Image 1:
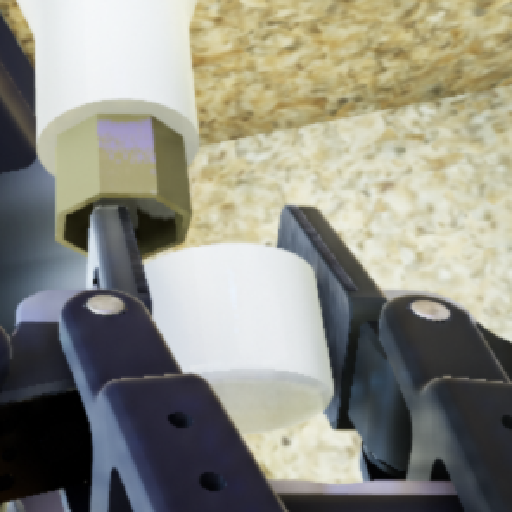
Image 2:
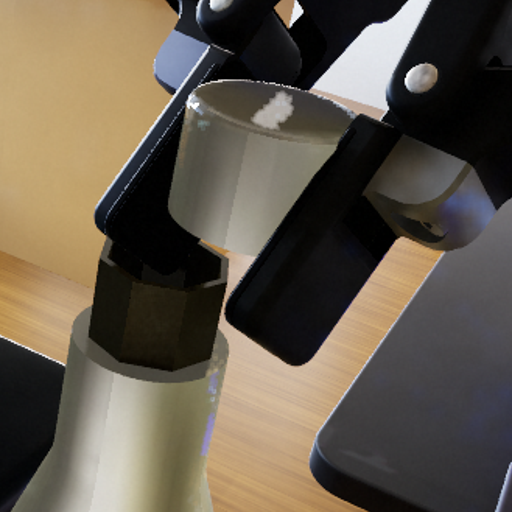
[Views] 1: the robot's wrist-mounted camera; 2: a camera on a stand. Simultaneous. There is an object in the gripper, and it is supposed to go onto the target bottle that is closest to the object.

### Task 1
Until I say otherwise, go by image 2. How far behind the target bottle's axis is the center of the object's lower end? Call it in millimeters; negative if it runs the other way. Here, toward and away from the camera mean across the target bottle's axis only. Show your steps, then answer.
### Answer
Image 2: leading end at [256, 218], target bottle at [166, 258]
Image 1: leading end at [219, 287], target bottle at [122, 228]
Let g be the gap along the axis, d the offset away from image 2's camera, and s the offset to the right in image 2
s ≈ 14.3 mm
In image 2 it looks 9.5 mm out along the axis: 0.9 g + 0.43 d - 0.02 s = 9.5
In image 1 it looks 10.4 mm out along the axis: 0.87 g - 0.4 d - 0.29 s = 10.4
Solving: g = 13.9 mm, d = -6.2 mm
Answer: -6.2
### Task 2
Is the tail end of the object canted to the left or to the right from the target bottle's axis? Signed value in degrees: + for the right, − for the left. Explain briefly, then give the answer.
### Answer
Leading end at [256, 218]
10 mm back along its center line: [268, 164]
If it were straight, that would be at [268, 163]
The difference has a component of 0.4 px to the left
At about 6.0 px/mm, that's 0.4 / 6.0 = 0.1 mm
Its tail end leans asin(0.1 / 10) = 1° that way, so its leading end points to the right
Answer: -1
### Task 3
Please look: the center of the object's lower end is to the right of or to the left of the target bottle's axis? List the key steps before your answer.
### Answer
Leading end at [256, 218], target bottle at [166, 258]
Gap along the axis ≈ 13.9 mm
Pushed straight on, it lands at [240, 288]
Its miss has a component of 78.8 px to the right
Scale that way ≈ 5.5 px/mm
Offset = 78.8 / 5.5 = 14.3 mm
Answer: right
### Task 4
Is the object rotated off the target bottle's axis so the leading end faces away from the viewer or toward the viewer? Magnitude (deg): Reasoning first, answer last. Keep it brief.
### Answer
Leading end at [256, 218]
10 mm back along its center line: [268, 164]
If it were straight, that would be at [268, 163]
The difference has a component of 0.2 px toward the viewer
At about 1.95 px/mm, that's 0.2 / 1.95 = 0.1 mm
Its tail end leans asin(0.1 / 10) = 1° that way, so its leading end points away from the viewer
Answer: away, 1°
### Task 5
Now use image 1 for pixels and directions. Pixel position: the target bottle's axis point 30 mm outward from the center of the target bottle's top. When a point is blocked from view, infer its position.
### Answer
[132, 395]
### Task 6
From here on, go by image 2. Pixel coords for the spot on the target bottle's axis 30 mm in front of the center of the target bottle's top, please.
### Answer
[194, 100]
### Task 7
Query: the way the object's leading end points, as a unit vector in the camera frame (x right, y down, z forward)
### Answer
[-0.18, 0.86, 0.48]
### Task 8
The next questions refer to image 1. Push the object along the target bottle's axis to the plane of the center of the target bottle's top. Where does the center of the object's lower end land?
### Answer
[209, 214]
